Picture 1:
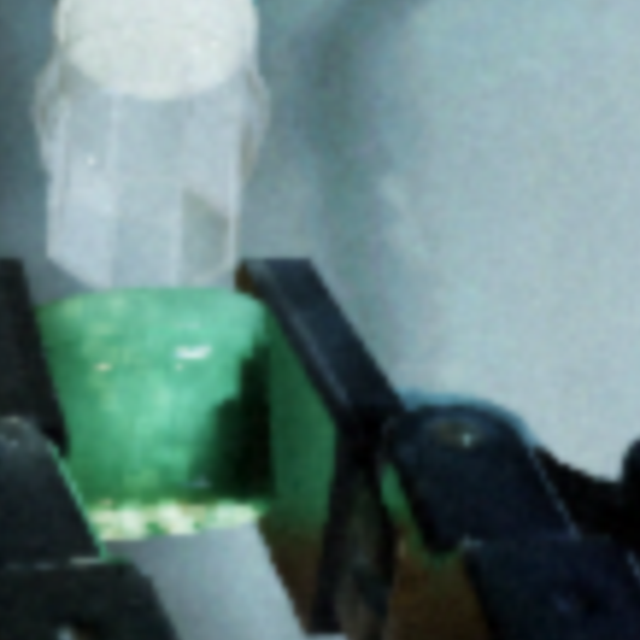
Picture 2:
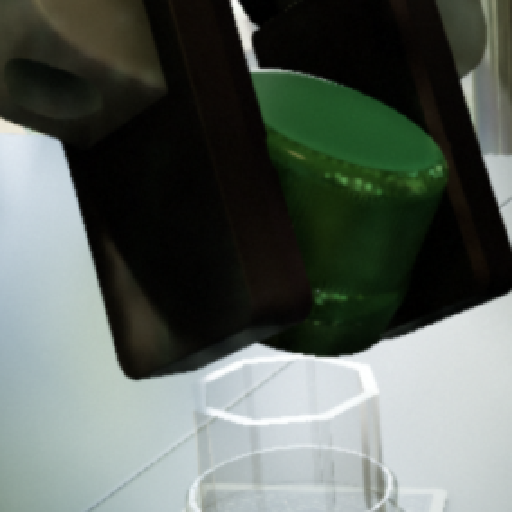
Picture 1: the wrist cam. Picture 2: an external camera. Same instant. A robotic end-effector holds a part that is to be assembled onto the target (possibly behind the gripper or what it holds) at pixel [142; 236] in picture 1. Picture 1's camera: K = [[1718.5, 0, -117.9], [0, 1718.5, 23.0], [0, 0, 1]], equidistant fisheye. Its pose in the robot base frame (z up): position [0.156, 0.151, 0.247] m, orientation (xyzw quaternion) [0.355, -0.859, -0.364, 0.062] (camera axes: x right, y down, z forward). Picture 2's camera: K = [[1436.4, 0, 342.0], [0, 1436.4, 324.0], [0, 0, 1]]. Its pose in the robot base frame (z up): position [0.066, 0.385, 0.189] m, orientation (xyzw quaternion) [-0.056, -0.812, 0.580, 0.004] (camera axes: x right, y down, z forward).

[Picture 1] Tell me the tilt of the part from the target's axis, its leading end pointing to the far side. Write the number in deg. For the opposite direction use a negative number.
-24
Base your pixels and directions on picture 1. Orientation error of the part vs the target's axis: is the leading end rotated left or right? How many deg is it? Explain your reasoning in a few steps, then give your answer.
Leading end at (134, 320)
10 mm back along its center line: (141, 421)
If it were straight, that would be at (128, 404)
The difference has a component of 14.3 px right
At about 10.64 px/mm, that's 14.3 / 10.64 = 1.3 mm
Its tail end leans asin(1.3 / 10) = 7° that way, so its leading end points left
Final answer: Left, 7°
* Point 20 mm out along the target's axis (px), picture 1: (131, 398)
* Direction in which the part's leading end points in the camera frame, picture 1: [-0.02, -0.91, 0.41]
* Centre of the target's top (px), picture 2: (283, 387)
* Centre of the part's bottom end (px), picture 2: (271, 289)
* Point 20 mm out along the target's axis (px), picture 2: (268, 204)
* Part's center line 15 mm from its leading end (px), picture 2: (320, 162)
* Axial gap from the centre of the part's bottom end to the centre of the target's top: 11.0 mm
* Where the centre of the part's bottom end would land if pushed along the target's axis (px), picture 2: (279, 387)
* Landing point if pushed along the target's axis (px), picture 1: (140, 234)
